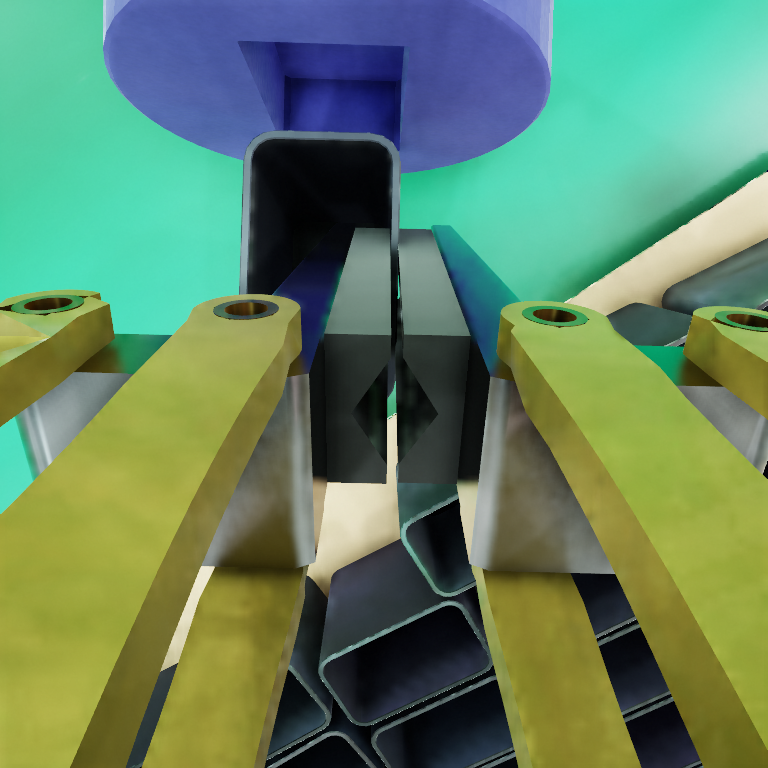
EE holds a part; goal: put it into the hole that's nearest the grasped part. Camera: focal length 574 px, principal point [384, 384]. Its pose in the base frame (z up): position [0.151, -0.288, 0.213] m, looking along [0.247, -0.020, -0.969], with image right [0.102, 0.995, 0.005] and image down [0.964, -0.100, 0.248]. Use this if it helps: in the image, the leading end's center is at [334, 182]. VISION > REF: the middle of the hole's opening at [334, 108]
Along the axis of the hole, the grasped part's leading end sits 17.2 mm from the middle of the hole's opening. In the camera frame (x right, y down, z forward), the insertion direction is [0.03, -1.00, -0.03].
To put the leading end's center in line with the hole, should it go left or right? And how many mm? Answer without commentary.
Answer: Left, 0.3 mm
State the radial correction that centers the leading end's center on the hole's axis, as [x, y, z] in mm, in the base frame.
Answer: [-0.1, -0.3, 0.5]
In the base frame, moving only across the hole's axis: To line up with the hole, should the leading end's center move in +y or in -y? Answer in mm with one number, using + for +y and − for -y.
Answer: -0.3
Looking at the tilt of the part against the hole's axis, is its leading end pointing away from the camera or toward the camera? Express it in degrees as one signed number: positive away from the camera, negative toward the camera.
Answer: 3.8
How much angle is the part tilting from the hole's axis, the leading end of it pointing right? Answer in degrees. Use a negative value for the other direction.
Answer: 0.2
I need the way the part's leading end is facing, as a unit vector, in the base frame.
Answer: [-0.95, 0.12, -0.28]
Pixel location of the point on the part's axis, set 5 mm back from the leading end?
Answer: [333, 203]
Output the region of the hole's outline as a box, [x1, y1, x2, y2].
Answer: [236, 40, 410, 152]
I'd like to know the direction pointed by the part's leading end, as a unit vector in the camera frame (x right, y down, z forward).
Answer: [0.02, -1.00, 0.03]
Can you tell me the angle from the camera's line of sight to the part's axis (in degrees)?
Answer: 68.9 deg
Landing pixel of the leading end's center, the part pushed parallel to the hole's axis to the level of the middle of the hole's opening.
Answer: [335, 109]
